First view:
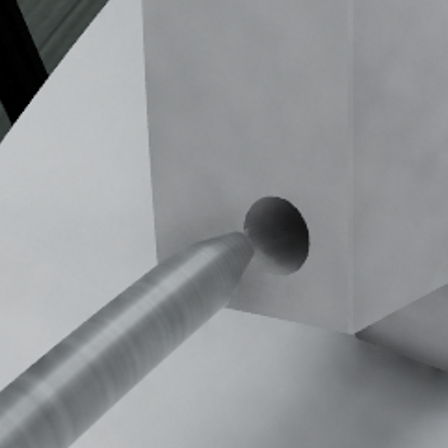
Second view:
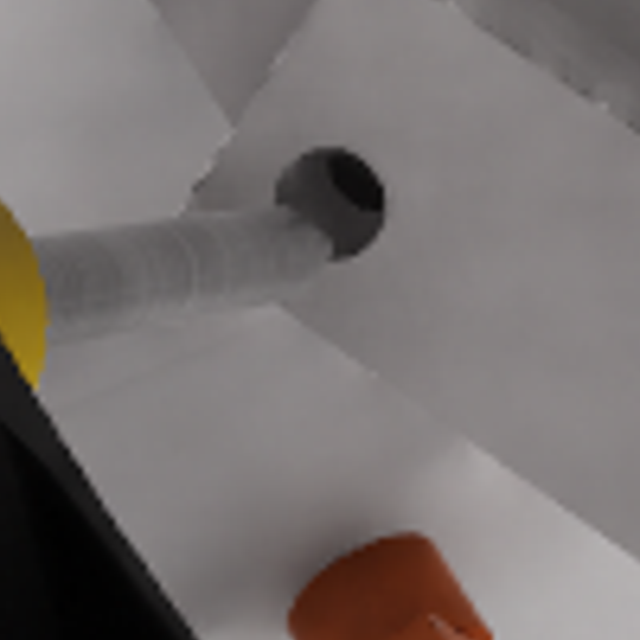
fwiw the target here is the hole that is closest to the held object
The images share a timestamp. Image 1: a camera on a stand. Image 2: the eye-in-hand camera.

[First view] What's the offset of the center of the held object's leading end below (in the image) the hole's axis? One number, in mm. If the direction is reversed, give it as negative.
-0.3
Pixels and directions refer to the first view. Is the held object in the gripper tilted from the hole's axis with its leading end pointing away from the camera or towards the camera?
towards
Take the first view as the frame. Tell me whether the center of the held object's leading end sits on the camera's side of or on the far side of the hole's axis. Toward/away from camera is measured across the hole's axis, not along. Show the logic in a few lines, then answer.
The first view: leading end at [242, 244], hole at [275, 236]
The second view: leading end at [313, 247], hole at [329, 204]
Let g be the gap along the axis, d the offset away from the first view's camera, and s the offset downward in the first view
s ≈ -0.3 mm
In the first view it looks 2.9 mm out along the axis: 0.64 g + 0.77 d = 2.9
In the second view it looks 2.7 mm out along the axis: 0.21 g - 0.79 d + 0.58 s = 2.7
Solving: g = 6.7 mm, d = -1.8 mm
=> camera's side
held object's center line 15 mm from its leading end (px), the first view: [129, 336]
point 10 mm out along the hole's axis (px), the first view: [203, 262]
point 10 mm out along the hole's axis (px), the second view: [304, 226]
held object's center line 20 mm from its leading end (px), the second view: [183, 268]
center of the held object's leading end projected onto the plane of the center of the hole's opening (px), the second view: [329, 231]
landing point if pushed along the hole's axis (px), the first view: [289, 227]
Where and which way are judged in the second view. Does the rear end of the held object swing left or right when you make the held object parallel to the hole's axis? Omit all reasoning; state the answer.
right
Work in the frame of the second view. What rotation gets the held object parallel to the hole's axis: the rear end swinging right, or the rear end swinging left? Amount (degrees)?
13° right
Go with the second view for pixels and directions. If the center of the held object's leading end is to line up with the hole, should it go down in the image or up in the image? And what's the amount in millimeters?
1.9 mm up
